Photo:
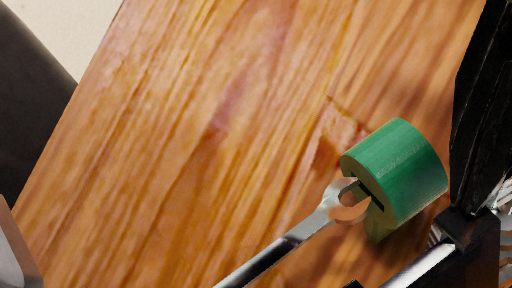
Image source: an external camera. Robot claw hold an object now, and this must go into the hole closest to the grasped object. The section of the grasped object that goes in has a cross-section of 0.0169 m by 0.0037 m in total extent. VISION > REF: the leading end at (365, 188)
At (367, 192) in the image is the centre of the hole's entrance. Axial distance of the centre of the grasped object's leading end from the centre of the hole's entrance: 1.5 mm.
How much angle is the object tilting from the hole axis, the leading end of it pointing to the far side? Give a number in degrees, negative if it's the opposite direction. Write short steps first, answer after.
If it were straight, the object would be seen about 72° from end-on
It's seen about 82° from end-on
Its back end leans 82 - 72 = 10° to the far side, so its leading end points to the near side
So: -10
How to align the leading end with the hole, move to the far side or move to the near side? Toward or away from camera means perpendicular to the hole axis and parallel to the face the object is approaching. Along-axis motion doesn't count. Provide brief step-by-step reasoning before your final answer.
Leading end at (365, 188), hole at (367, 192)
Gap along the axis ≈ 1.5 mm
Pushed straight in, it lands at (368, 185)
Its miss has a component of 4.4 px to the near side
Scale that way ≈ 0.87 px/mm
Offset = 4.4 / 0.87 = 5.1 mm
So: Far side
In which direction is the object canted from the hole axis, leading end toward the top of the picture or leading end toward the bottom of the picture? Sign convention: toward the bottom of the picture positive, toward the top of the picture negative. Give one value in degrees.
0
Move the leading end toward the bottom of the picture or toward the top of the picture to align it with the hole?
Down
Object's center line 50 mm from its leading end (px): (249, 272)
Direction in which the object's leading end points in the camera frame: [0.81, -0.58, 0.11]
